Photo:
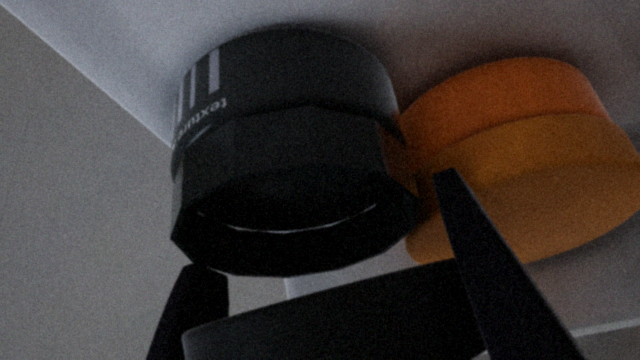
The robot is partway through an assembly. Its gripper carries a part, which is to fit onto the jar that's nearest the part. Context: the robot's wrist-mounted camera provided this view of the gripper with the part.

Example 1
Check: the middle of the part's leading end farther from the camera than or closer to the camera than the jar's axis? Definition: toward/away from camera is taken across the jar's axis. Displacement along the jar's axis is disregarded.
farther
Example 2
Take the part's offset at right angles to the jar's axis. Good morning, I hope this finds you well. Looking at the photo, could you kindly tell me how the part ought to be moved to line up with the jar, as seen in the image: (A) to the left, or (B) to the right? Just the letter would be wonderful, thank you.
A
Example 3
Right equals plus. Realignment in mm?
-5.7 mm
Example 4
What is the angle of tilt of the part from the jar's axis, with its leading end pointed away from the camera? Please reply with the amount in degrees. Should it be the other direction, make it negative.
-16
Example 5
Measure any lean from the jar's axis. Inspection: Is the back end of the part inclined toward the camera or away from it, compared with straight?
The back end is inclined 16° away from the camera.
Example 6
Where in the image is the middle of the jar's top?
(298, 233)
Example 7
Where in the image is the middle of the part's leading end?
(327, 294)
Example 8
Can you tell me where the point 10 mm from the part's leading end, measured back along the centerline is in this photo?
(337, 334)
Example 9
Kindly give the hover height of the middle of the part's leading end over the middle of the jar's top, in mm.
16.5
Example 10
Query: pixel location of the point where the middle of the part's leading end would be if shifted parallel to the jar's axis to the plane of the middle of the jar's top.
(319, 236)
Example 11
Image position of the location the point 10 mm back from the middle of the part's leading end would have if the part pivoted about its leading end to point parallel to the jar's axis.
(332, 334)
